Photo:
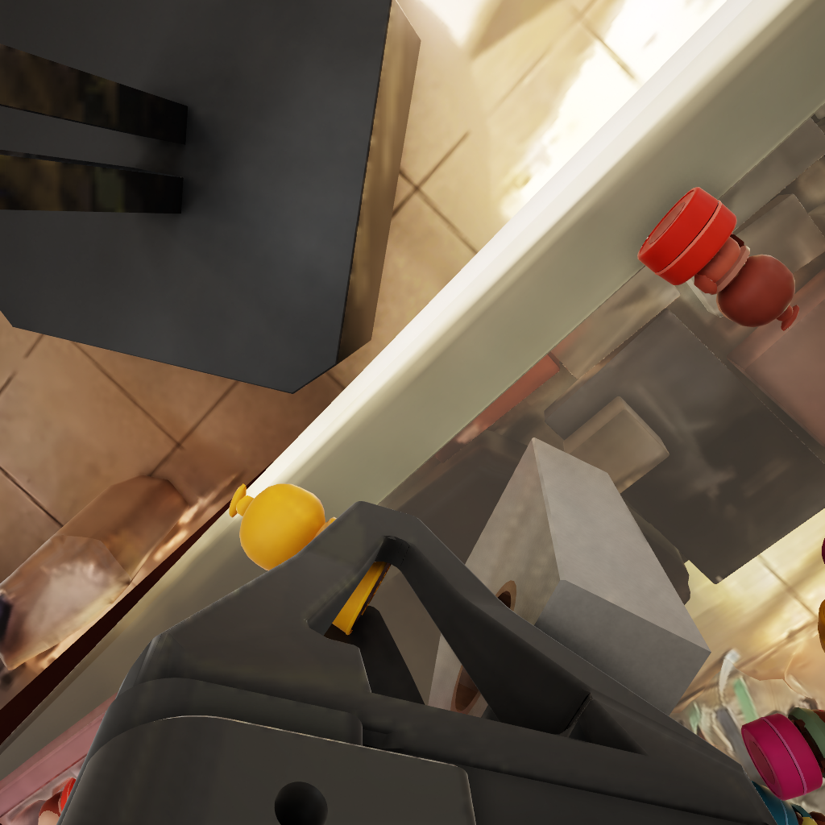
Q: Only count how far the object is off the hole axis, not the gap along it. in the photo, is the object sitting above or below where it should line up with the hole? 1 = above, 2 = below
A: 1
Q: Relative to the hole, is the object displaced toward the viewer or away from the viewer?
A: Toward the viewer
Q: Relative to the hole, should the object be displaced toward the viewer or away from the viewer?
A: Away from the viewer
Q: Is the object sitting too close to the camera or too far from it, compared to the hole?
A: Too close
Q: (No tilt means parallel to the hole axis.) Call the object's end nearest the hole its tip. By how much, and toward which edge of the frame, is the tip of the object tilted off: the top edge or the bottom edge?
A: 4° toward the bottom edge
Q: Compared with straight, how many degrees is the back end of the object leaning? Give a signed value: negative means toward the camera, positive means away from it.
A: +4°
